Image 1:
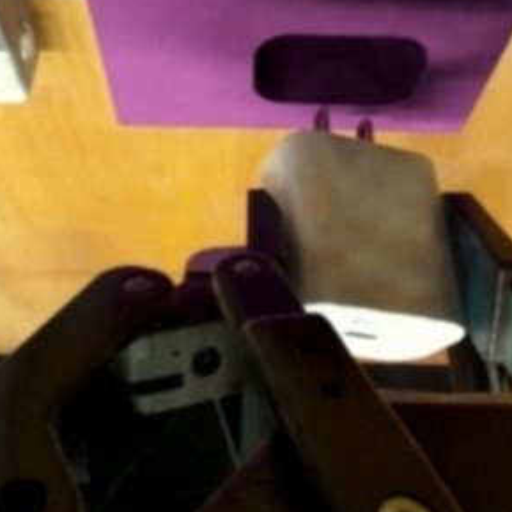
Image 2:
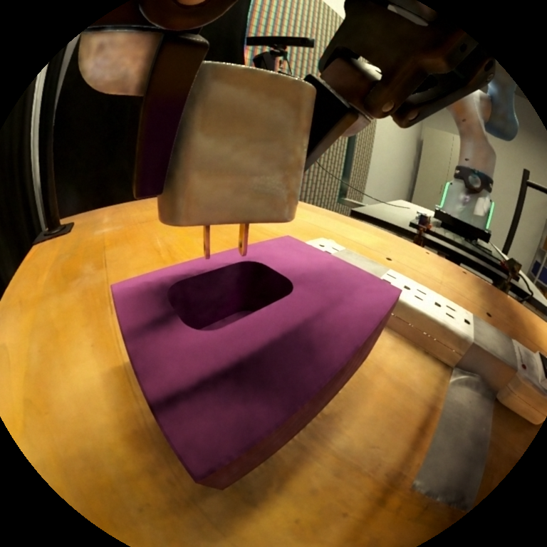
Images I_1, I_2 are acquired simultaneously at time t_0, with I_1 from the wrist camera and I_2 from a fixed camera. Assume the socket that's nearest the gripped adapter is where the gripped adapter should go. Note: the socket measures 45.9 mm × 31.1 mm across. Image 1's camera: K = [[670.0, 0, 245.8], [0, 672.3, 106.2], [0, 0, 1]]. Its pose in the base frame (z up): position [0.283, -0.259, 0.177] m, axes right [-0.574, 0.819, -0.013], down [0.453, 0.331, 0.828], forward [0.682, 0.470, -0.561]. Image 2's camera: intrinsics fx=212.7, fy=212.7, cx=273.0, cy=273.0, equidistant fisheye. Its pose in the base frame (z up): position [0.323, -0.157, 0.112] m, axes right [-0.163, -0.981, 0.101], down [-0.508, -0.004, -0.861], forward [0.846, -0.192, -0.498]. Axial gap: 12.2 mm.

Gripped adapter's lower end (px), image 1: (342, 116)
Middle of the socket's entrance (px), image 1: (337, 72)
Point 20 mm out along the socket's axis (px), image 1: (342, 135)
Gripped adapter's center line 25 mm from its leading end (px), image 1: (349, 200)
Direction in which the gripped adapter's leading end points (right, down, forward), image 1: [0.02, -0.81, 0.59]
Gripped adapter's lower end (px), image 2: (224, 255)
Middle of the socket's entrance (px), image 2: (231, 287)
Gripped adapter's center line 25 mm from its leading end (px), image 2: (228, 183)
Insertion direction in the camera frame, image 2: [-0.10, 0.86, 0.50]
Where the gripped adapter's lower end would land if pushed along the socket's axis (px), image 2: (225, 284)
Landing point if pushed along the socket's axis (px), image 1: (339, 79)

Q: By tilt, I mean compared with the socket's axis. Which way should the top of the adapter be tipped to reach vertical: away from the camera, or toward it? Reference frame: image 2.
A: away

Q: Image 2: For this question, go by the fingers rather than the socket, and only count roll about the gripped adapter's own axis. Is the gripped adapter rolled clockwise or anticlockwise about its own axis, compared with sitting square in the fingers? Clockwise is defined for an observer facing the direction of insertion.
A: Clockwise

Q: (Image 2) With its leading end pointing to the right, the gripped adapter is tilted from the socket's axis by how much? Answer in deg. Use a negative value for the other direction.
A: -1

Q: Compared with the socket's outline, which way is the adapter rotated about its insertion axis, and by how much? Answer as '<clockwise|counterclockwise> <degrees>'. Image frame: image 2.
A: clockwise 20

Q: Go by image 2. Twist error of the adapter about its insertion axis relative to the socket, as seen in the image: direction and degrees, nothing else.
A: clockwise 20°

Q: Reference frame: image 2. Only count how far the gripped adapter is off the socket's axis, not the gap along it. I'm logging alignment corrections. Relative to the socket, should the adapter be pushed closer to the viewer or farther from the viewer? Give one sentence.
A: It should be pushed closer to the viewer.

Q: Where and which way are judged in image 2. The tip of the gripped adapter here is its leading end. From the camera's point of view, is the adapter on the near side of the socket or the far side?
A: The far side.
